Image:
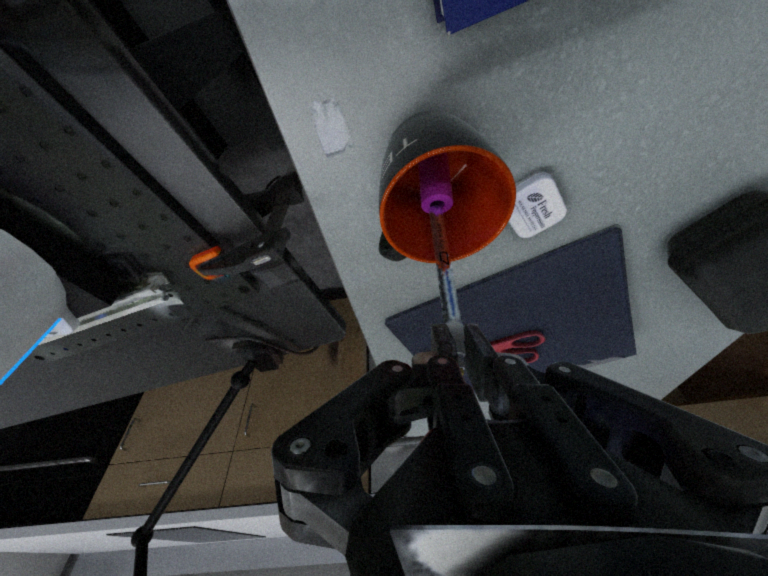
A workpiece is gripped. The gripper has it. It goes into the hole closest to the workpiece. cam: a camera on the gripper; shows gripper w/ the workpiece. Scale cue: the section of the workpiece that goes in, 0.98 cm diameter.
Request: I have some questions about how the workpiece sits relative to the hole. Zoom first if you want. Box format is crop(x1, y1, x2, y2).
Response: crop(390, 180, 490, 280)
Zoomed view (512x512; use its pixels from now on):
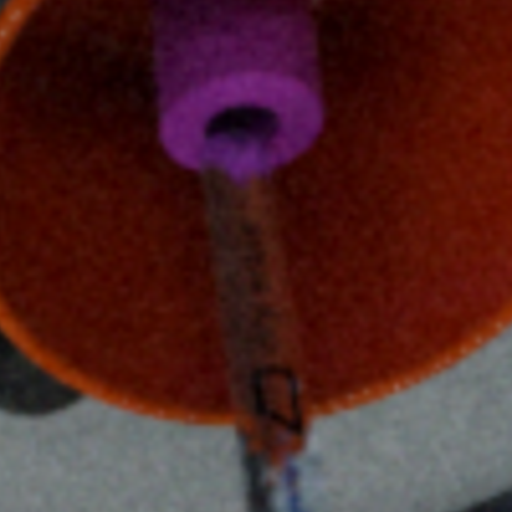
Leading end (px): (232, 152)
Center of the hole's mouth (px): (241, 128)
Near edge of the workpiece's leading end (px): (229, 125)
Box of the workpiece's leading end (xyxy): [198, 125, 266, 178]
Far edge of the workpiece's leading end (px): (235, 177)
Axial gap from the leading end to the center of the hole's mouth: 2.3 mm
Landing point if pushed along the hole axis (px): (231, 139)
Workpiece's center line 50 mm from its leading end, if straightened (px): (260, 464)
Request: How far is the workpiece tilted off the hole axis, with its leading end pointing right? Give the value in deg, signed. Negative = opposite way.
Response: -2.3
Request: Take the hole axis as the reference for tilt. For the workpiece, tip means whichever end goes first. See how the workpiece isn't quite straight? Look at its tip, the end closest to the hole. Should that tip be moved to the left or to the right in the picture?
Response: Right
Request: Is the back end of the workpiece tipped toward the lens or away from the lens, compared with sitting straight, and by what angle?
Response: Toward the lens, 14.3°
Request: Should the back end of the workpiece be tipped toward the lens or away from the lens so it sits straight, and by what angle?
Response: Away from the lens, 14.3°
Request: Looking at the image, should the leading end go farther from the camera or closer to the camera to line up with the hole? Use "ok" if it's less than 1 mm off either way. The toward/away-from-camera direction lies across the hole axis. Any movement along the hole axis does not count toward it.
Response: Closer
